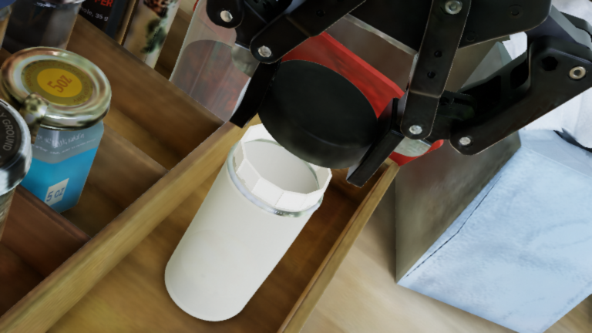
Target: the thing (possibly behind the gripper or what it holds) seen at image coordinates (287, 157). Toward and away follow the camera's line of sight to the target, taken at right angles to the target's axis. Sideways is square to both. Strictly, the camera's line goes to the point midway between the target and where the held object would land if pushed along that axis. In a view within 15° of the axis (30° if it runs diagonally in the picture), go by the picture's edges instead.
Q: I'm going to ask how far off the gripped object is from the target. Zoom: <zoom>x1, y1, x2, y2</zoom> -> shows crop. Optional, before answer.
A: <zoom>210, 10, 440, 240</zoom>
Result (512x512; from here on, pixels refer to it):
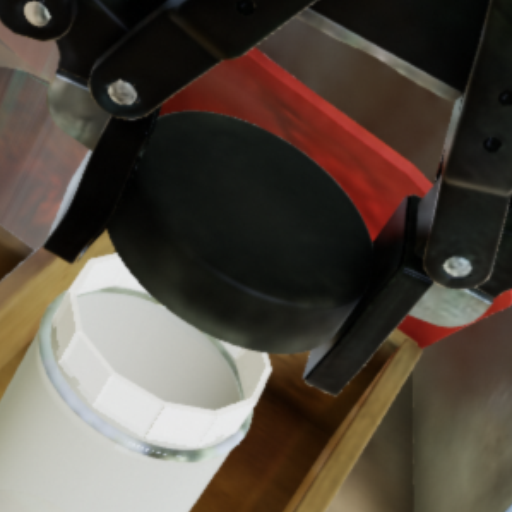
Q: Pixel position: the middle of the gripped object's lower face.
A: [225, 253]
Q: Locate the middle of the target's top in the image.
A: [172, 329]
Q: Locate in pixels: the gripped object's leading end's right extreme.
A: [340, 326]
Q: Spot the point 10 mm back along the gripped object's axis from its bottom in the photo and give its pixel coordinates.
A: [250, 215]
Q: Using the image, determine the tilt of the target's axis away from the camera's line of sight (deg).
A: 52.0
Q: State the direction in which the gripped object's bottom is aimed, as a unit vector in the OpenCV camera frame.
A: [-0.43, 0.65, 0.62]
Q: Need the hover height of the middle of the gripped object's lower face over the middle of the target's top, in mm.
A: 27.0
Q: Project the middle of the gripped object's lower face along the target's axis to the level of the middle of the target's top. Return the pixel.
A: [166, 349]
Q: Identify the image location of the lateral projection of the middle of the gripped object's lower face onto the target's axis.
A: [230, 234]
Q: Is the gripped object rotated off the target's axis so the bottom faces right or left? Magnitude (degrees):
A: 0.8° left
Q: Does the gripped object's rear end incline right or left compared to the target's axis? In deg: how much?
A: 0.8° right
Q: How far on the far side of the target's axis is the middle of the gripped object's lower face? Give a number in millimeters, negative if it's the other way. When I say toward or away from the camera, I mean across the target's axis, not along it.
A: -6.3
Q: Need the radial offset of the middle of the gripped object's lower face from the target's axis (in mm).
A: 6.4
